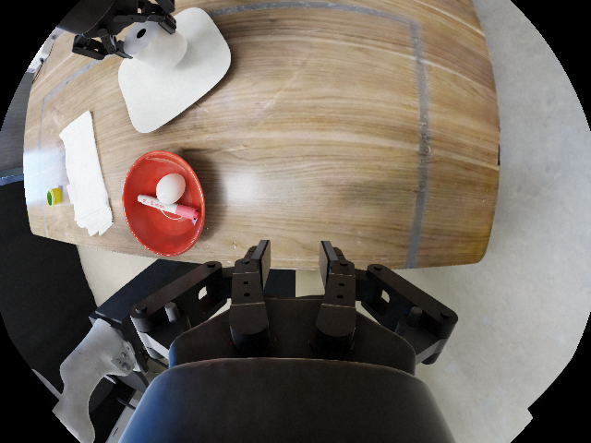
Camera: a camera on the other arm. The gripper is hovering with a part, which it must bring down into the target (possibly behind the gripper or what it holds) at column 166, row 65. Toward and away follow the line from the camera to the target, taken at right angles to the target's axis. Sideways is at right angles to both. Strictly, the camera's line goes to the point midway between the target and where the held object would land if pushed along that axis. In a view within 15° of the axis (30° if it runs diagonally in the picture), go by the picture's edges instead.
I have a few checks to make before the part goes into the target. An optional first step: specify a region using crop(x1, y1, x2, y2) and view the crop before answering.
crop(100, 0, 310, 210)
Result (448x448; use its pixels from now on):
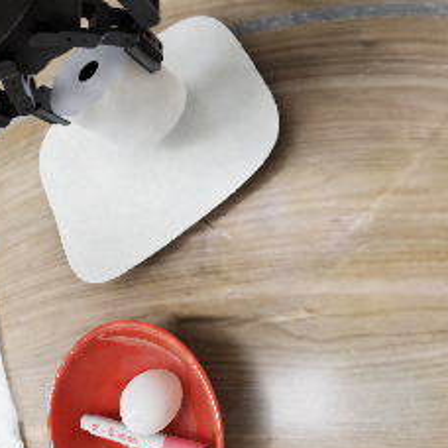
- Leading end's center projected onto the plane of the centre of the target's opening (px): [159, 121]
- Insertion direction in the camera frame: [0.01, -0.26, 0.97]
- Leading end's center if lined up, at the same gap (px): [130, 130]
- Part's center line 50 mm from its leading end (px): [113, 88]
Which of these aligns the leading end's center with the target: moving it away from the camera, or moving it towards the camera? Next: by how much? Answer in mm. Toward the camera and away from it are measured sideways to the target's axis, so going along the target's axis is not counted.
Can't tell exactly from this view: probably between 3.0 mm towards and 9.0 mm away. I'd look again from closer, or from another side.
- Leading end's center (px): [148, 112]
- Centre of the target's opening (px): [142, 138]
